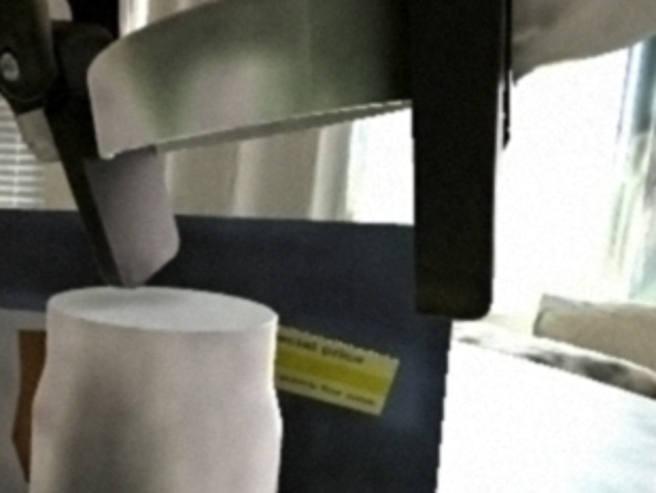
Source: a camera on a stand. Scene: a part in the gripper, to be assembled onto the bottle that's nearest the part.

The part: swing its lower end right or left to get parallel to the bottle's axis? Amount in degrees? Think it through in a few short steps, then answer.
Lower end at x=249, y=134
10 mm back along its center line: x=244, y=69
If it were straight, that would be at x=254, y=71
The difference has a component of 11.1 px left
At about 6.46 px/mm, that's 11.1 / 6.46 = 1.7 mm
Its rear end leans asin(1.7 / 10) = 10° that way, so its lower end points right
Final answer: Left, 10°
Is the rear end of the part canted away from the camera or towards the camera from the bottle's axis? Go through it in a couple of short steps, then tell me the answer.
Lower end at x=249, y=134
10 mm back along its center line: x=244, y=69
If it were straight, that would be at x=254, y=71
The difference has a component of 4.0 px towards the camera
At about 2.52 px/mm, that's 4.0 / 2.52 = 1.6 mm
Its rear end leans asin(1.6 / 10) = 9° that way, so its lower end points away from the camera
Final answer: Towards
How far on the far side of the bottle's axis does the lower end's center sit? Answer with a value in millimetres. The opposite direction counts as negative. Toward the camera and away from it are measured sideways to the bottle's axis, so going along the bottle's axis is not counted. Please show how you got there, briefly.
Lower end at x=249, y=134, bottle at x=160, y=302
Gap along the axis ≈ 30.5 mm
Pushed straight on, it lands at x=236, y=318
Its miss has a component of 9.3 px towards the camera
Scale that way ≈ 1.05 px/mm
Offset = 9.3 / 1.05 = 8.9 mm
Final answer: -8.9
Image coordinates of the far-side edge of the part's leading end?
x=234, y=142
